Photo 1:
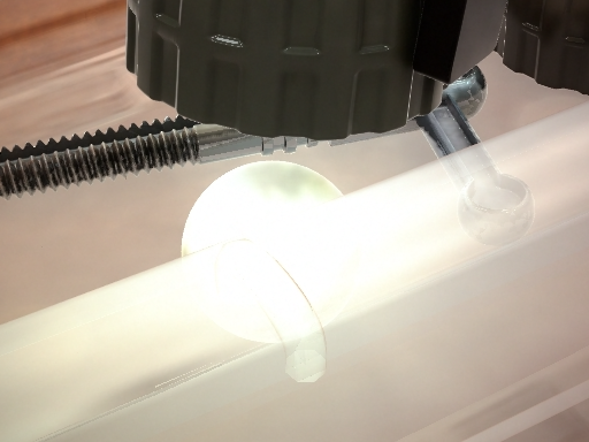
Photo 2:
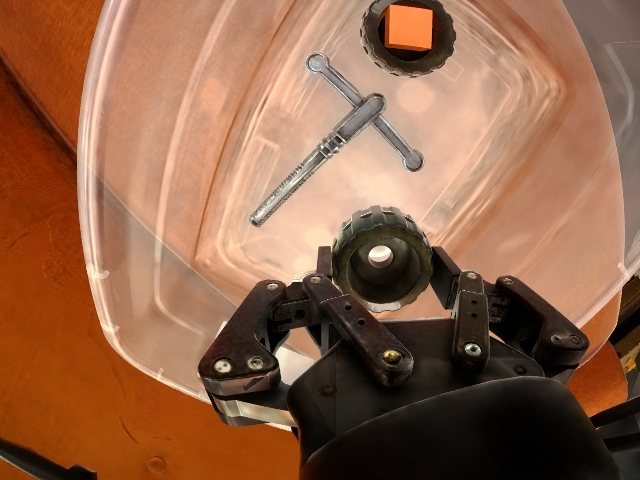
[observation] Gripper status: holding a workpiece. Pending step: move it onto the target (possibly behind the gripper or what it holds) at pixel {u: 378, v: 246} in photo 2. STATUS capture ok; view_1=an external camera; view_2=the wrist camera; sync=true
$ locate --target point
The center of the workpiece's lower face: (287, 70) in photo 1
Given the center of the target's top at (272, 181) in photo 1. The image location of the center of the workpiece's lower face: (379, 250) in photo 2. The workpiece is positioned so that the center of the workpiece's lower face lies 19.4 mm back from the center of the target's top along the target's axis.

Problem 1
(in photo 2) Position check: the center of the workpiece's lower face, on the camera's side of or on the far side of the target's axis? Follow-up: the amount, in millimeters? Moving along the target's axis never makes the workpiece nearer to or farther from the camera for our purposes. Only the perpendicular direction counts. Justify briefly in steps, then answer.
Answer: Photo 2: leading end at (379, 250), target at (378, 246)
Photo 1: leading end at (287, 70), target at (272, 181)
Let g be the gap along the axis, d the offset away from photo 2's camera, and s the offset to the right in photo 2
s ≈ -0.1 mm
In photo 2 it looks 2.9 mm out along the axis: 0.56 g + 0.83 d = 2.9
In photo 1 it looks 21.0 mm out along the axis: 0.78 g - 0.6 d - 0.19 s = 21.0
Solving: g = 19.5 mm, d = -9.6 mm
Answer: Camera's side, 9.6 mm

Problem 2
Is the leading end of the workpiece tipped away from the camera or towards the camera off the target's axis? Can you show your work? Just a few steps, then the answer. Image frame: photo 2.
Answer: Leading end at (379, 250)
20 mm back along its center line: (382, 264)
If it were straight, that would be at (382, 269)
The difference has a component of 5.0 px towards the camera
At about 1.34 px/mm, that's 5.0 / 1.34 = 3.7 mm
Its tail end leans asin(3.7 / 20) = 11° that way, so its leading end points away from the camera
Answer: Away
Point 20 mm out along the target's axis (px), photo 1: (272, 96)
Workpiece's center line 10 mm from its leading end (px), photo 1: (291, 21)
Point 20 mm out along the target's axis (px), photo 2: (381, 262)
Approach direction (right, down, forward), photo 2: [0.07, -0.53, 0.84]
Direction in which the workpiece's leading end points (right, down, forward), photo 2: [0.10, -0.37, 0.93]
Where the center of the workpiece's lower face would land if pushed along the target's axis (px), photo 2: (376, 234)
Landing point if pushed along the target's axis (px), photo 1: (286, 152)

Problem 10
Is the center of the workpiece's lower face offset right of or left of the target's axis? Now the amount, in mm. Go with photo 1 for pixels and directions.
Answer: Right, 2.7 mm

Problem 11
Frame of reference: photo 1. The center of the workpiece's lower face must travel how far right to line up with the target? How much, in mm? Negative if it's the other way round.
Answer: -2.7

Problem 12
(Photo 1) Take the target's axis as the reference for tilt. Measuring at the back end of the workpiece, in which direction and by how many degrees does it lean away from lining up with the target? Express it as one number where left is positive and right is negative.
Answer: -4°

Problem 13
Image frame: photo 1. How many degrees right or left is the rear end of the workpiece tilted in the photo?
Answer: 4° right.
